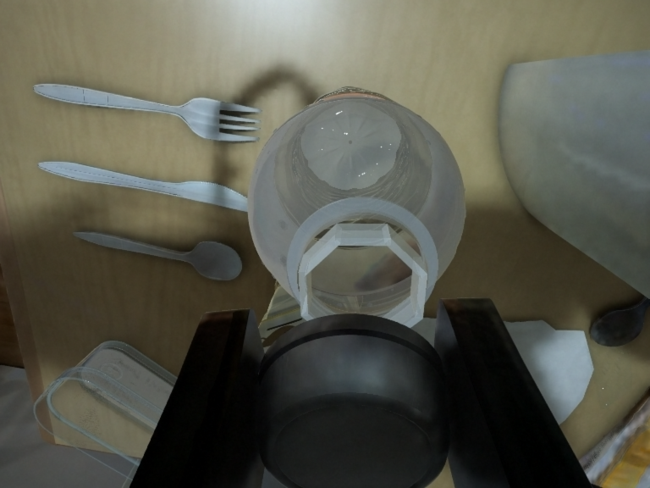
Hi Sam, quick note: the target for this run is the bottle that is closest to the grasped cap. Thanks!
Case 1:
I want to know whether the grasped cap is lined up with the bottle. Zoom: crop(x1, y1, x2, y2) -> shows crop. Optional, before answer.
crop(140, 88, 540, 488)
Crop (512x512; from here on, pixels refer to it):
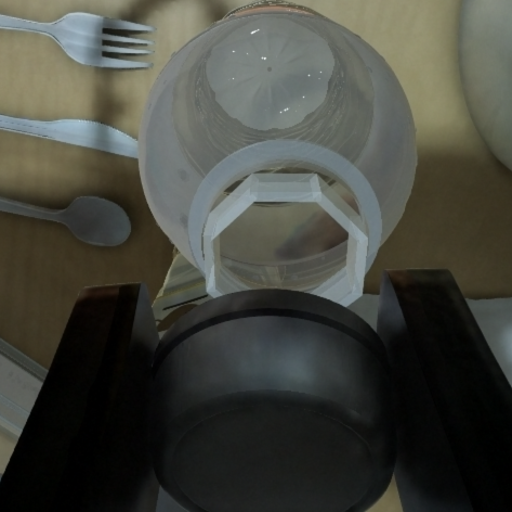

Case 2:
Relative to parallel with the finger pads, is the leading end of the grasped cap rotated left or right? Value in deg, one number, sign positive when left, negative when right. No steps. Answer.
-1

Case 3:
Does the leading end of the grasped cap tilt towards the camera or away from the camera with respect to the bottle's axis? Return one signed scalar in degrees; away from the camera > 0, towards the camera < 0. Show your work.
If it were straight, the grasped cap would be seen about 45° from end-on
It's seen about 51° from end-on
Its rear end leans 51 - 45 = 6° away from the camera, so its leading end points towards the camera
Answer: -6

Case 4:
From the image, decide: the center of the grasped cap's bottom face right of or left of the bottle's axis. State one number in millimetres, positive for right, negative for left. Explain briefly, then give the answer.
Leading end at [269, 382], bottle at [284, 266]
Gap along the axis ≈ 13.3 mm
Pushed straight on, it lands at [269, 314]
Its miss has a component of 16.4 px left
Scale that way ≈ 6.81 px/mm
Offset = 16.4 / 6.81 = 2.4 mm
Answer: -2.4

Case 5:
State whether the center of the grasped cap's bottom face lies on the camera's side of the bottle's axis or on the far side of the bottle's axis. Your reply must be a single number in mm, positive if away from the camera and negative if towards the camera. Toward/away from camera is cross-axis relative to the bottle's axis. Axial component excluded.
8.4

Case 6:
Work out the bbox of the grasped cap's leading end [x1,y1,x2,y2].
[152, 288, 390, 454]

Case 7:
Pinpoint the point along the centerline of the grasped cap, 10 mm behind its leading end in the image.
[270, 460]

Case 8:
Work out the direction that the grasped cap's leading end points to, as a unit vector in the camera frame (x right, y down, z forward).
[0.05, -0.48, 0.87]

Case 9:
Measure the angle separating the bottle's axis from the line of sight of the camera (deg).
32°
